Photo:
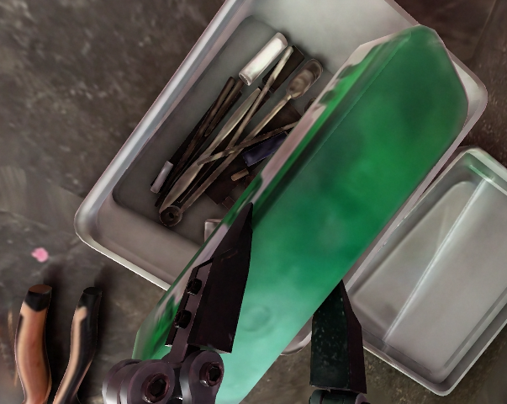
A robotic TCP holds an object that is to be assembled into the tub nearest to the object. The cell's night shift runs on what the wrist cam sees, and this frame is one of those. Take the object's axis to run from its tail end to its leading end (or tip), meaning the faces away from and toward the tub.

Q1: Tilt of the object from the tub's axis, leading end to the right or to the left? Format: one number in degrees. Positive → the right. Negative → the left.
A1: -11.7
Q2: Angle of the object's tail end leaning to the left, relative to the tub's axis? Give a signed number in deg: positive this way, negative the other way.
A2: -11.7
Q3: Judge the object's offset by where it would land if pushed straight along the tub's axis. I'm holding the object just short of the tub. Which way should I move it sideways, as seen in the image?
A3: Right.
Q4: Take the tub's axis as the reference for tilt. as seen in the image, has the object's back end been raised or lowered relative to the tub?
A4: it's been lowered.
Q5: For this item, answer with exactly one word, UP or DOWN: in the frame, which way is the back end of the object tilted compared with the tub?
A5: DOWN
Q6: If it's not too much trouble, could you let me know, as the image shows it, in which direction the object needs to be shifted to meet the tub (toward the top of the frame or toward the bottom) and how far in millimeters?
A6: Toward the top of the frame, 37.8 mm
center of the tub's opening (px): [291, 158]
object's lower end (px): [278, 220]
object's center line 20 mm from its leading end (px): [291, 235]
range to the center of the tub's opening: 17.3 cm
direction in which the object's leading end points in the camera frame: [-0.32, -0.34, 0.89]
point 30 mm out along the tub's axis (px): [302, 154]
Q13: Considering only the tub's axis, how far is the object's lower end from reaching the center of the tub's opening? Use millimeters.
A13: Unclear from nearly end-on: roughly 20 to 38 mm. A look from the side would help.
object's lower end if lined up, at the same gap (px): [302, 154]
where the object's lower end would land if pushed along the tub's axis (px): [272, 212]
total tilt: 18.4 degrees
